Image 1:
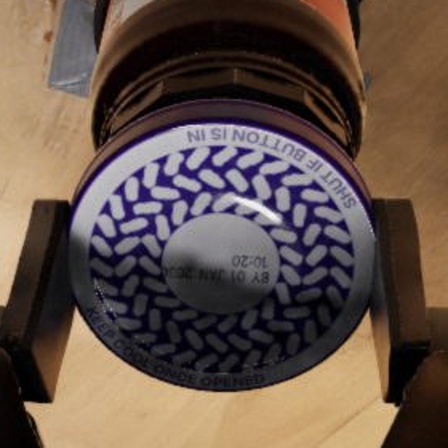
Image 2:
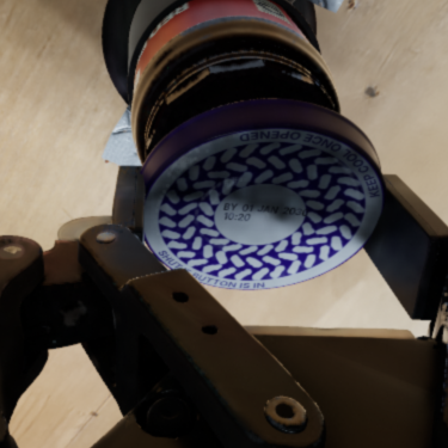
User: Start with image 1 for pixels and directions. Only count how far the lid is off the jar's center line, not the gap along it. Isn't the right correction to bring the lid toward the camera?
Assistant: No

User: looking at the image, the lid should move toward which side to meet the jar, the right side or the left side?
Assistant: the right side

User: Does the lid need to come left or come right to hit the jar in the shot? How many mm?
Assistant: Right, 0.6 mm

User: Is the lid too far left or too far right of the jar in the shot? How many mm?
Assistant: Left, 0.6 mm

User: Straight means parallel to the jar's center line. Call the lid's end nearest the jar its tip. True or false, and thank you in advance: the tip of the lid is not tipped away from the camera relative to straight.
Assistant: False

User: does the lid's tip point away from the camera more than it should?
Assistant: yes
